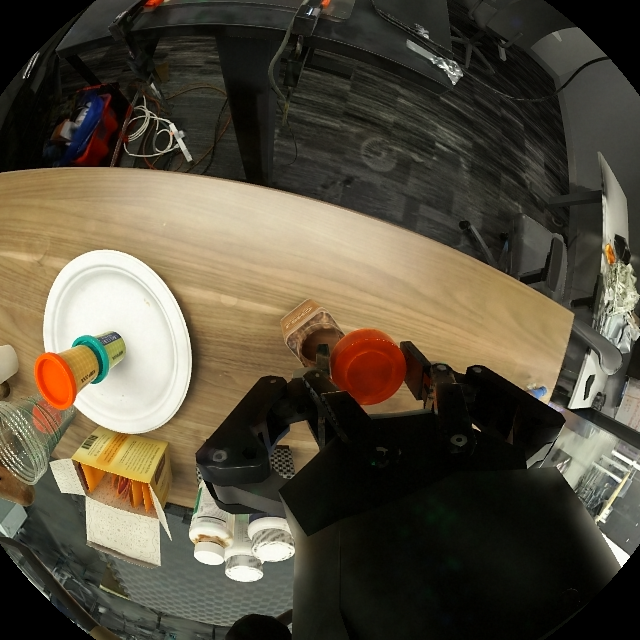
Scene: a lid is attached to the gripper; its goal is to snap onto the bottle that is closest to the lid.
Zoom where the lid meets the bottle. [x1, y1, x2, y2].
[270, 260, 410, 400]
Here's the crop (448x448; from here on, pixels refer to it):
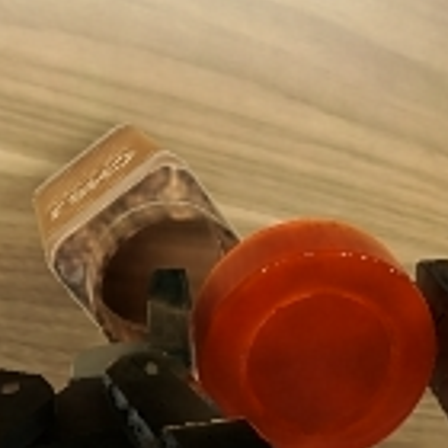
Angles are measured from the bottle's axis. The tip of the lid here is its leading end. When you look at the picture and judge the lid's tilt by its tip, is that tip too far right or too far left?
The tip is too far right.
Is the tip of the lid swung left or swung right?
It's swung right.
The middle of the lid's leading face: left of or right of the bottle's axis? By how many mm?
19 mm right
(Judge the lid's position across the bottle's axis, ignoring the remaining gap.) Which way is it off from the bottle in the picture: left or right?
Right
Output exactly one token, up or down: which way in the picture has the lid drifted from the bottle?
up
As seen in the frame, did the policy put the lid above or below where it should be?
Above
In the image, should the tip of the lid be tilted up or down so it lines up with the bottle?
down
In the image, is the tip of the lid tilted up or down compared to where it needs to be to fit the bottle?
up
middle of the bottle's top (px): (175, 293)
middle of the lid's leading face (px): (305, 327)
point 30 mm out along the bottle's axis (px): (207, 338)
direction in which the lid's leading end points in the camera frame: [-0.02, -0.27, 0.96]
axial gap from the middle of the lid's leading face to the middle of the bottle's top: 33 mm
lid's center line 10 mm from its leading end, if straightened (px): (323, 345)
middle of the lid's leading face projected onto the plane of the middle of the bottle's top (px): (256, 281)
